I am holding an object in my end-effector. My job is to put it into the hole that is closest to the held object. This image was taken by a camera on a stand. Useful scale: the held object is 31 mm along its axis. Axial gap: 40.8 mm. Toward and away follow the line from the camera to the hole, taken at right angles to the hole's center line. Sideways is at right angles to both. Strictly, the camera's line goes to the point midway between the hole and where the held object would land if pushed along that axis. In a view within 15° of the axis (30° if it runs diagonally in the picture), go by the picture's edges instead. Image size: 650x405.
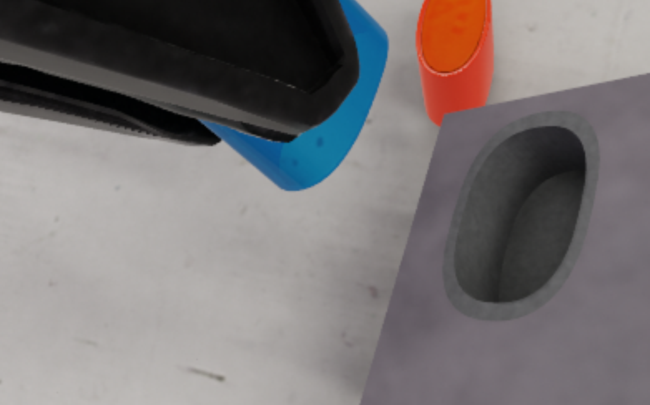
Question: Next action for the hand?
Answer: Swing the object's rear end 2° toward the bottom of the picture, pivoting on its leading end. Move the object 7 mm toward the top of the picture. Then guide it straight in.
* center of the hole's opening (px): (517, 211)
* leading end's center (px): (330, 106)
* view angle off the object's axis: 59°
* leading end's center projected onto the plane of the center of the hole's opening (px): (490, 241)
